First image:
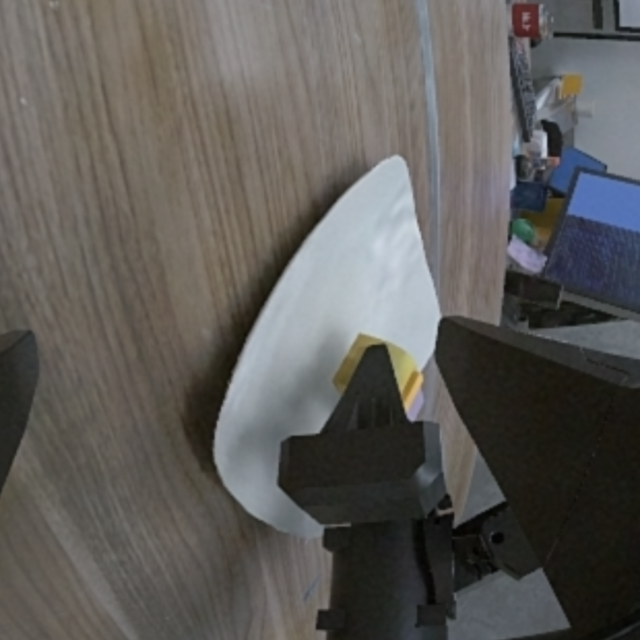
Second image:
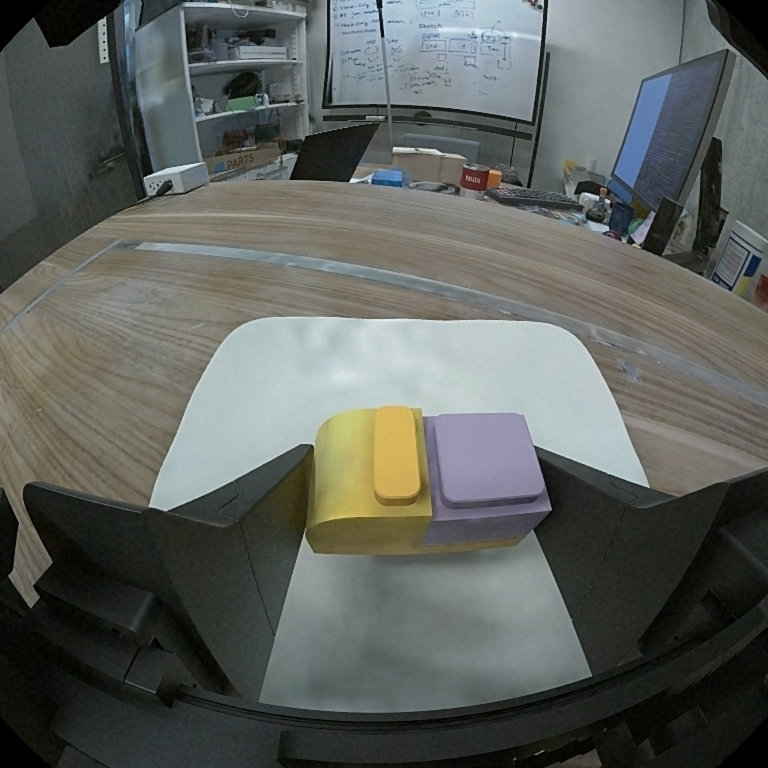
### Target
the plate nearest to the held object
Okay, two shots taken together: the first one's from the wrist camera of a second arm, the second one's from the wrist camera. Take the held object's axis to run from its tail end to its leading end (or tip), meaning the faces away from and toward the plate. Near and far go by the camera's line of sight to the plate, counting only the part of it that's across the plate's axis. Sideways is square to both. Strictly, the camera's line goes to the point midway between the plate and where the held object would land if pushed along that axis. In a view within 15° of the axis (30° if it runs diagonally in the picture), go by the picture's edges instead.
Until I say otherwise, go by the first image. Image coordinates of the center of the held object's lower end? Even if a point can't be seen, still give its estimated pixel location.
[358, 382]
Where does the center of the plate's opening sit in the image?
[350, 365]
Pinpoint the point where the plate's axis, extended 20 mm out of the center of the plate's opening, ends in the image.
[379, 375]
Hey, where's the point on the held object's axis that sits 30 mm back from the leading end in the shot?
[403, 397]
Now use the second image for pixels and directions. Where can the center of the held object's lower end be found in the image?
[415, 508]
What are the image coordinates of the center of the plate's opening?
[414, 498]
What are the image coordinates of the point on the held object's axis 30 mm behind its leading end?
[426, 461]
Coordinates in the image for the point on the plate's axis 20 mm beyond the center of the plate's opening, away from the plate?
[419, 472]
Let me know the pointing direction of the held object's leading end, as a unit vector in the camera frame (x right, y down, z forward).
[-0.02, 0.69, 0.72]
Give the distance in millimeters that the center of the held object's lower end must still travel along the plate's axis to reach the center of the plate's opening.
10.4 mm
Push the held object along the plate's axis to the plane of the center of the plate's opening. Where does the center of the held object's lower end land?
[412, 519]
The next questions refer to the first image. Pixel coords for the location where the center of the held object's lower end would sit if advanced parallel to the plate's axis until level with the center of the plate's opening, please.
[343, 376]
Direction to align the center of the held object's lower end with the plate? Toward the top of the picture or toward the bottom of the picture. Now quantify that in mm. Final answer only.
up, 7.6 mm
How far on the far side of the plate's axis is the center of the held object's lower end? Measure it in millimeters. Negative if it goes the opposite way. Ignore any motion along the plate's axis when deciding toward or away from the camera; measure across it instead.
-3.8
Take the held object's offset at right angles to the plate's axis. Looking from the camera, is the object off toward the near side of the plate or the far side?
Near side
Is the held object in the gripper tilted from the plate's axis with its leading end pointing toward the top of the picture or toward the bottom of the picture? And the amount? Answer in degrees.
0 degrees
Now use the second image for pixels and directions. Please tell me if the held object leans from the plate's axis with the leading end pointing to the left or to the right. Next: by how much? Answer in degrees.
0 degrees
